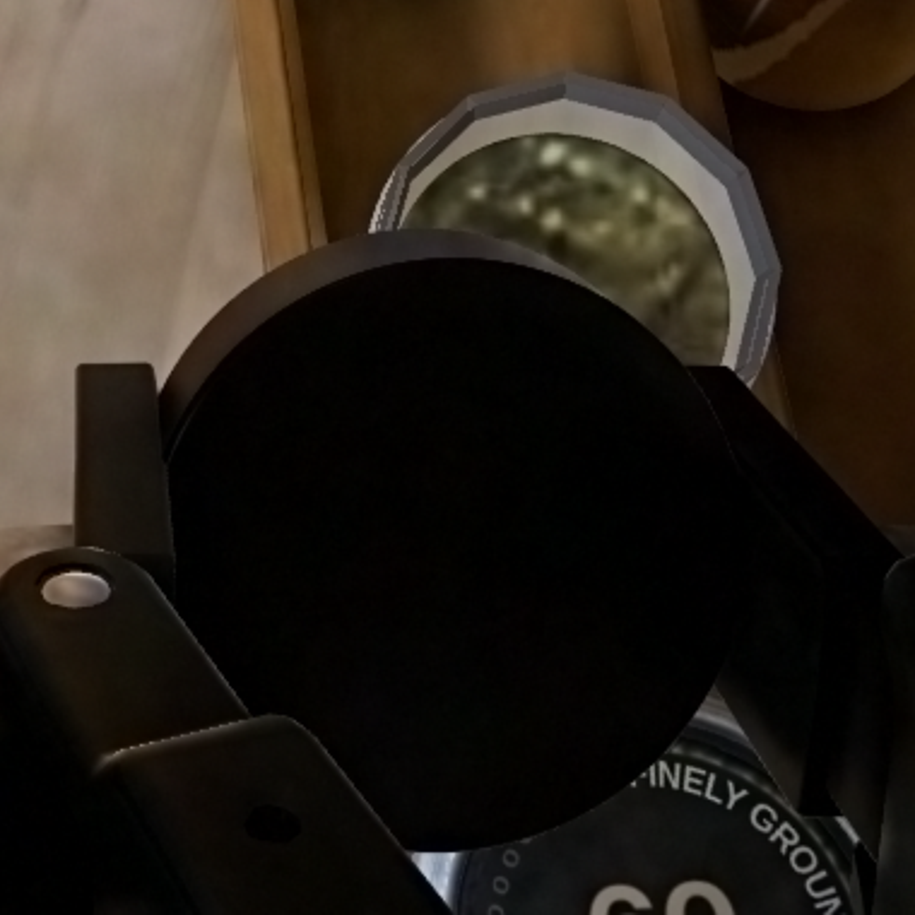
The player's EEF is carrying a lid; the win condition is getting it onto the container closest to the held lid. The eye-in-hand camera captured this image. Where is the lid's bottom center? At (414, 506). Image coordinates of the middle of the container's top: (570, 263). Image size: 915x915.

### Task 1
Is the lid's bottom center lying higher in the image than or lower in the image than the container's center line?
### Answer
Lower
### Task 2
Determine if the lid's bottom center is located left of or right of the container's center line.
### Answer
Left
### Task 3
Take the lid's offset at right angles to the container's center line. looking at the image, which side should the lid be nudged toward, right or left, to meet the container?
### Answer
right
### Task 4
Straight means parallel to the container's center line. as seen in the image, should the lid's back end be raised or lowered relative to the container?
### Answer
it should be raised.
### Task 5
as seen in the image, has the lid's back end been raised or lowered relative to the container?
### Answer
it's been lowered.
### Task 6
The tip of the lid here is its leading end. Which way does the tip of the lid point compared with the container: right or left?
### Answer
Left
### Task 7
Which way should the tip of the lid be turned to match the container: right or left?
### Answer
Right
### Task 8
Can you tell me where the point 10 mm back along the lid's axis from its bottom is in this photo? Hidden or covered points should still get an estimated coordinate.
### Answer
(440, 550)
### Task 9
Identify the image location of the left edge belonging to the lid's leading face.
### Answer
(132, 530)
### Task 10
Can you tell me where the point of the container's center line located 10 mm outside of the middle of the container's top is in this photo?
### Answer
(575, 252)
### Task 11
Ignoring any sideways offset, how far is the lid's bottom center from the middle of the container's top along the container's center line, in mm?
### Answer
Hard to tell from nearly end-on: about 33 to 54 mm. A look from the side would help.
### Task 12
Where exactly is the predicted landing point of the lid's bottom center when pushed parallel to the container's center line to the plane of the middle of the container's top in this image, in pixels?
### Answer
(425, 502)
